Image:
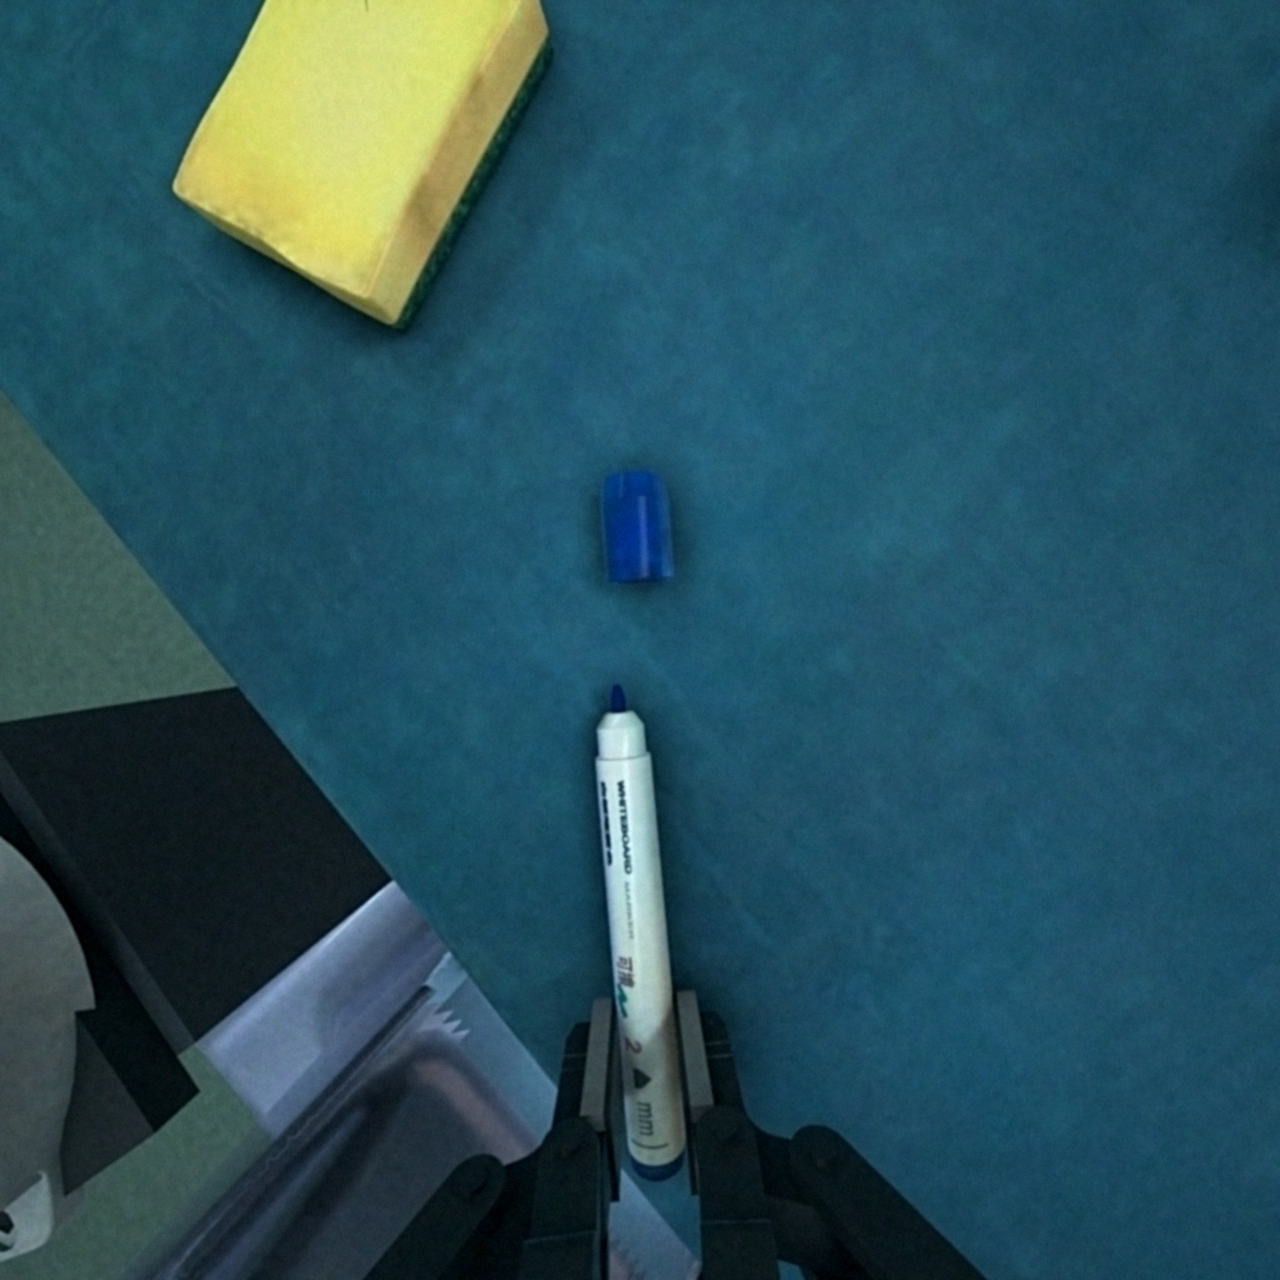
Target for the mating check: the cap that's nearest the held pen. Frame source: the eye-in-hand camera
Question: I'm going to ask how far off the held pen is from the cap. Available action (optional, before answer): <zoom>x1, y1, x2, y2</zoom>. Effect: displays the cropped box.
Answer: <zoom>460, 520, 740, 800</zoom>
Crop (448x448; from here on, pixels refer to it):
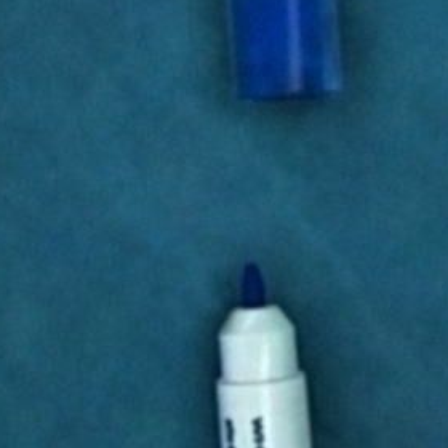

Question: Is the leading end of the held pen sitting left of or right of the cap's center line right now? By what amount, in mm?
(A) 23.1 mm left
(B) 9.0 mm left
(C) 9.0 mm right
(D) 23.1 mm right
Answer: B

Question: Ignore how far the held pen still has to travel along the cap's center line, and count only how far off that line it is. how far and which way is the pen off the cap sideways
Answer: 9.0 mm left

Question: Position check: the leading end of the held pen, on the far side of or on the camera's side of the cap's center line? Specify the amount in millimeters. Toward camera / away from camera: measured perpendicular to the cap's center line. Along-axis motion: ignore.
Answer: Hard to tell from this view: probably between 10.0 mm to the camera's side and 10.0 mm to the far side. I'd look again from closer, or from another side.

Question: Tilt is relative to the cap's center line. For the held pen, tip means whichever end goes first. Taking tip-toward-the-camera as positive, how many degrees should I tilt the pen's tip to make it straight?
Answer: 6.4 degrees

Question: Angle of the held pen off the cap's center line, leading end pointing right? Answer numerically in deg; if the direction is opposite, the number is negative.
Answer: -0.7
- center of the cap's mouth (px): (288, 97)
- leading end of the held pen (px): (250, 263)
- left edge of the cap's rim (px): (250, 100)
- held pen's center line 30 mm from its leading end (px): (265, 433)
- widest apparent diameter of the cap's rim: 78 px
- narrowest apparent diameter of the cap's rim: 4 px
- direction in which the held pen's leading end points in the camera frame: [-0.09, -0.99, 0.06]
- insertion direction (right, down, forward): [-0.08, -1.00, -0.05]
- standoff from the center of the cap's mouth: 28.8 mm
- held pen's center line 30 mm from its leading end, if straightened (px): (263, 428)
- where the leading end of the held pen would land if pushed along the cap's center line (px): (237, 101)
